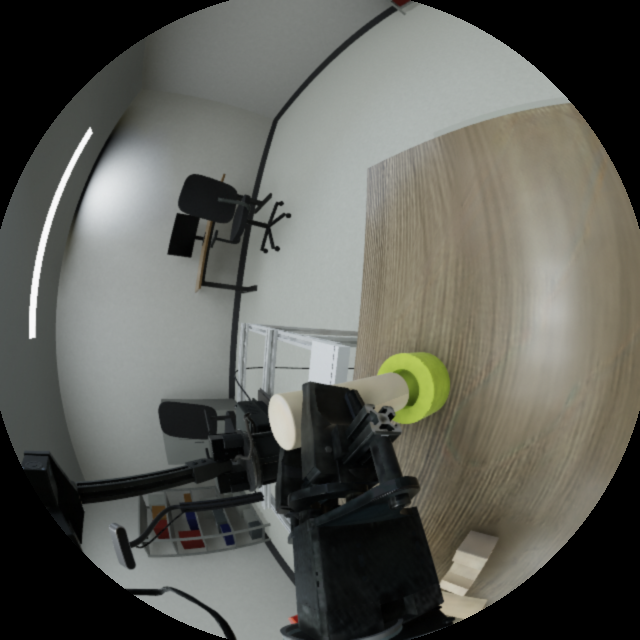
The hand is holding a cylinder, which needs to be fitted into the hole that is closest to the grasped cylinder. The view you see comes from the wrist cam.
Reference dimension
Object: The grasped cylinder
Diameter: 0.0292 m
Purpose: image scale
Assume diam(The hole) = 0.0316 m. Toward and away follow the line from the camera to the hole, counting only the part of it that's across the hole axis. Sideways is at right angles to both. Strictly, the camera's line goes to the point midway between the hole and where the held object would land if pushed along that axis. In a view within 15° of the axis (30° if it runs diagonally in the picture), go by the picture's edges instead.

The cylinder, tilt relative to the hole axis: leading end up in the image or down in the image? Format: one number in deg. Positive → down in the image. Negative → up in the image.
-3.3
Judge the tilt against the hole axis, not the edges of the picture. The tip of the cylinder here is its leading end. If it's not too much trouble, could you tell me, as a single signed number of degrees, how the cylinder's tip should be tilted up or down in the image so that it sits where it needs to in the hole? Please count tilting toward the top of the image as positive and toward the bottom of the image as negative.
-3.3°
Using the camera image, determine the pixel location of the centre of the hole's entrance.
[401, 389]
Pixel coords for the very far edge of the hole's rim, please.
[386, 393]
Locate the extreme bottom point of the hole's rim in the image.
[405, 409]
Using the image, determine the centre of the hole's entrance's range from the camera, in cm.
18.2 cm
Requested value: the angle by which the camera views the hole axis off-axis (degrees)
35.6
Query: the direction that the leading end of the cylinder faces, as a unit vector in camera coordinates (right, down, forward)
[0.81, 0.02, 0.59]
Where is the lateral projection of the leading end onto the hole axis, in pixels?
[393, 391]
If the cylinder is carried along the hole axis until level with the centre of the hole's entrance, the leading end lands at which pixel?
[401, 389]
